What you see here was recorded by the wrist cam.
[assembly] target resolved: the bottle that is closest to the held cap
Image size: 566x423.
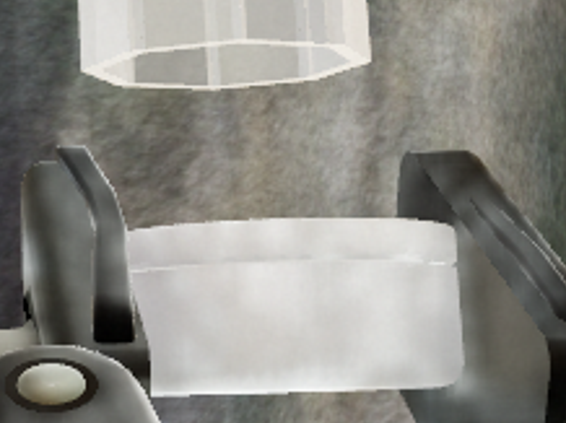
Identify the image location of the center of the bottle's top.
x=227, y=66

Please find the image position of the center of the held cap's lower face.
x=274, y=234

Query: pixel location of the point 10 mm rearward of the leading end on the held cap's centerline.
x=281, y=362

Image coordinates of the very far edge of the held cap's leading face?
x=273, y=248

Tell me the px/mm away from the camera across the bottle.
2.1

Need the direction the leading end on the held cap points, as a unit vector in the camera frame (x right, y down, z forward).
[-0.03, -0.96, 0.27]

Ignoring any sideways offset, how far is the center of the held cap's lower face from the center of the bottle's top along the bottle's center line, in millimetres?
13 mm

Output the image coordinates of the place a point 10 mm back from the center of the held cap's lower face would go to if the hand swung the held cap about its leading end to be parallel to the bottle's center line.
x=282, y=362

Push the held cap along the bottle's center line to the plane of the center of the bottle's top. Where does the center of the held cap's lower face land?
x=263, y=72

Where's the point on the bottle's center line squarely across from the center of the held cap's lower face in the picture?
x=237, y=232

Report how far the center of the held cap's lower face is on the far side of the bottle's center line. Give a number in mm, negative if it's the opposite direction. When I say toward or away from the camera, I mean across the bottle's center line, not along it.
+4

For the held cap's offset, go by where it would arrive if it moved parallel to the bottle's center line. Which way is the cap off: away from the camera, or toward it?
away

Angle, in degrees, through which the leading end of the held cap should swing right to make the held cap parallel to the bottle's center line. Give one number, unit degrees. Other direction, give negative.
-1

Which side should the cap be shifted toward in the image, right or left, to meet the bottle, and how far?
Left, 3 mm

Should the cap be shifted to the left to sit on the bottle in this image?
Yes

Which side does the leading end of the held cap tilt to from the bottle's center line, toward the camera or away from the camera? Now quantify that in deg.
0 degrees

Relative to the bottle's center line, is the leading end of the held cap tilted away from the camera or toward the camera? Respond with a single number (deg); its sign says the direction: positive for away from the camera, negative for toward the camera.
0

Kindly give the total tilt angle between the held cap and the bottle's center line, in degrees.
1 degree
